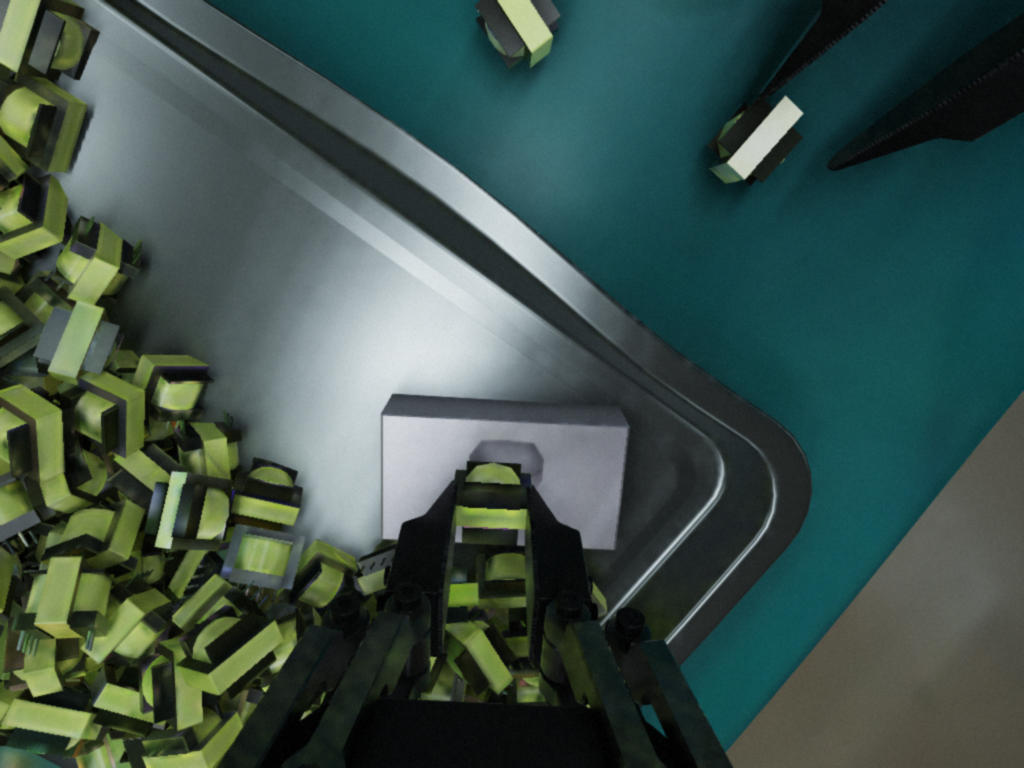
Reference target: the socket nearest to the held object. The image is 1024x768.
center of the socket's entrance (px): (505, 468)
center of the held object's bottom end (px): (493, 481)
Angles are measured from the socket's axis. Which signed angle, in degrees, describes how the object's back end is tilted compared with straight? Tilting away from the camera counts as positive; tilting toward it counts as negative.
+10°
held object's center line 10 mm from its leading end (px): (491, 500)
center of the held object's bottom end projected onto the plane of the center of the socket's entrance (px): (493, 466)
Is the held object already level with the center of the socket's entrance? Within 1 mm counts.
no
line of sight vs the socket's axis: 24°
